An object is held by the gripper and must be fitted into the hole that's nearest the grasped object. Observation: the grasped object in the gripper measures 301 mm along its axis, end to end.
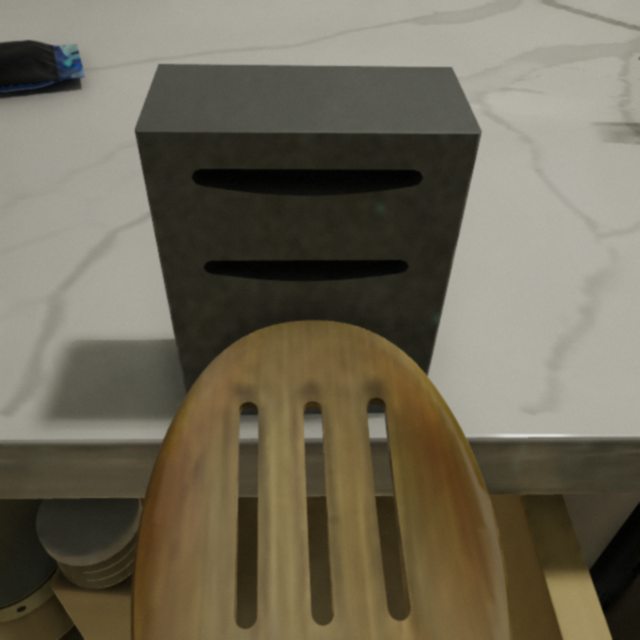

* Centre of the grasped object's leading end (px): (309, 321)
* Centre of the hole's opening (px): (306, 270)
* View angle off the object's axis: 56 degrees
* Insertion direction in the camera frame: [-0.04, -0.69, 0.72]
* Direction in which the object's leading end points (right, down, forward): [-0.05, -0.82, 0.57]
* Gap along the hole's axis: 16 mm
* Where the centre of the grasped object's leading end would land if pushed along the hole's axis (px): (307, 272)
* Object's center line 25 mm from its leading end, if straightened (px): (313, 416)
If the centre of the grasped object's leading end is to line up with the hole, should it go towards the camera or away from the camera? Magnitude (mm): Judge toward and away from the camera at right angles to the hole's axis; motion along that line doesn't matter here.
0 mm
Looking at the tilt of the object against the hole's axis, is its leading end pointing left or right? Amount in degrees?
1 degree left
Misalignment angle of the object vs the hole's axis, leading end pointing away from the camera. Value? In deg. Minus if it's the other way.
-11
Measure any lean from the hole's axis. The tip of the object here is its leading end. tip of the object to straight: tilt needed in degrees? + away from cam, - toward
+11°
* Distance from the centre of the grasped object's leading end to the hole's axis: 0 mm
